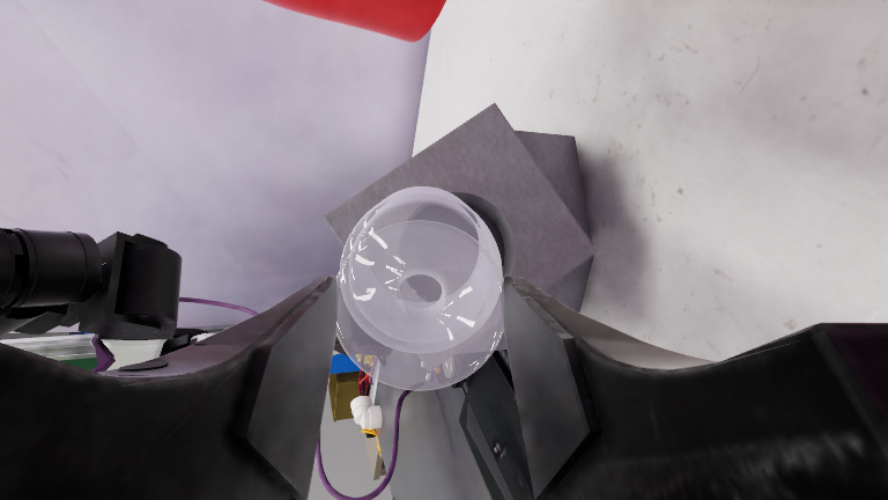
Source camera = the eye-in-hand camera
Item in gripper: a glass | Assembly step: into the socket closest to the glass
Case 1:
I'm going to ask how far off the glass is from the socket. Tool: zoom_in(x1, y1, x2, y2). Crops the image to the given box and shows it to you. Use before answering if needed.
zoom_in(170, 80, 540, 450)
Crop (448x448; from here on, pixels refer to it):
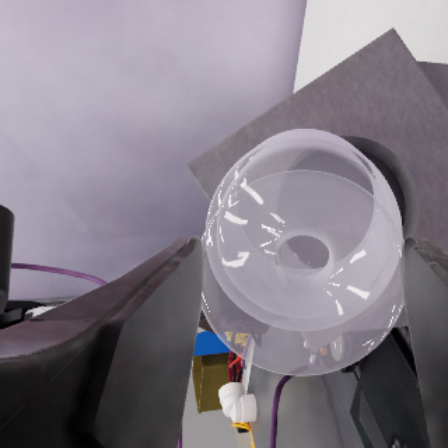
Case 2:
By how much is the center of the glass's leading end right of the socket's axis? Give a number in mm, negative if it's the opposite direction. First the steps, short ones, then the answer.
Leading end at (305, 202), socket at (348, 207)
Gap along the axis ≈ 27.0 mm
Pushed straight in, it lands at (304, 205)
Its miss has a component of 44.0 px left
Scale that way ≈ 1.95 px/mm
Offset = 44.0 / 1.95 = 22.6 mm
Answer: -22.6
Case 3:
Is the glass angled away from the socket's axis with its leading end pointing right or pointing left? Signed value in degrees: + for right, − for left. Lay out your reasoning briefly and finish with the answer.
Leading end at (305, 202)
50 mm back along its center line: (305, 226)
If it were straight, that would be at (309, 196)
The difference has a component of 4.4 px left
At about 2.67 px/mm, that's 4.4 / 2.67 = 1.6 mm
Its rear end leans asin(1.6 / 50) = 2° that way, so its leading end points right
Answer: +2
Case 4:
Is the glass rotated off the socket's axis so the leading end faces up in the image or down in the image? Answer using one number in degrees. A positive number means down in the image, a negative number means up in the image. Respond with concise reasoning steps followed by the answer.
Leading end at (305, 202)
50 mm back along its center line: (305, 226)
If it were straight, that would be at (309, 196)
The difference has a component of 30.1 px down in the image
At about 2.67 px/mm, that's 30.1 / 2.67 = 11.3 mm
Its rear end leans asin(11.3 / 50) = 13° that way, so its leading end points up in the image
Answer: -13
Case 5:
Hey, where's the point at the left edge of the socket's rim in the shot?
(276, 206)
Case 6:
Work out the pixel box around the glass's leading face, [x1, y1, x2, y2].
[231, 128, 379, 273]
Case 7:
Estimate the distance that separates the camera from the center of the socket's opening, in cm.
28.6 cm
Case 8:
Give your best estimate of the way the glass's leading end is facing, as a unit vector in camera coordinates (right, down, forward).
[-0.04, -0.18, 0.98]
